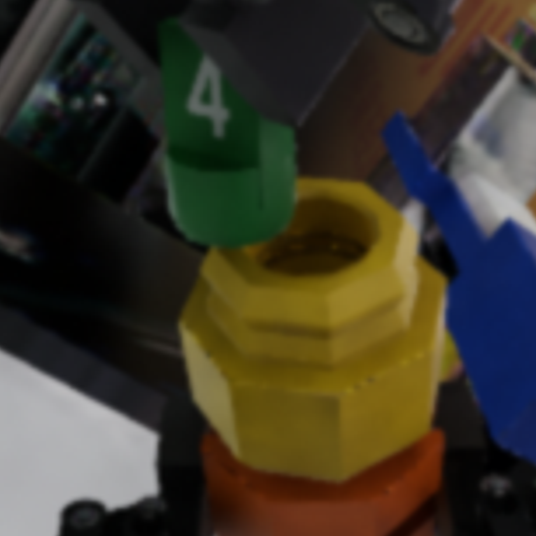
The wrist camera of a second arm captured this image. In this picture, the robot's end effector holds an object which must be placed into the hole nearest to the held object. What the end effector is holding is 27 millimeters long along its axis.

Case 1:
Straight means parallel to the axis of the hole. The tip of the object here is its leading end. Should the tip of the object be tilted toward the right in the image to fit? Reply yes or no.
yes
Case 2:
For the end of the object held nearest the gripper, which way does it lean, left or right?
right
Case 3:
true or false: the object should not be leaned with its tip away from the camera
false
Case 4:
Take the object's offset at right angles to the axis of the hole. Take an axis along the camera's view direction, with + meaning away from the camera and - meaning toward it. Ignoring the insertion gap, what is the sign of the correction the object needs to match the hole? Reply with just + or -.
+
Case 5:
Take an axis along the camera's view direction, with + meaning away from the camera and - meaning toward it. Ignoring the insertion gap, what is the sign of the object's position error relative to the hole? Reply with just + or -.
-
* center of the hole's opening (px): x=309, y=230
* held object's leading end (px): x=234, y=223
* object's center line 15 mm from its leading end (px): x=227, y=115
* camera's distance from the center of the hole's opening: 13.5 cm
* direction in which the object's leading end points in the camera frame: [0.04, 0.90, 0.44]
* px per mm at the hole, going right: 7.4
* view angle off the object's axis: 64°
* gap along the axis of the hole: 3.8 mm
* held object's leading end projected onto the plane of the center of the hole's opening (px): x=237, y=246
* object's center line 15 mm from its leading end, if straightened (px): x=222, y=125
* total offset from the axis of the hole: 9.9 mm
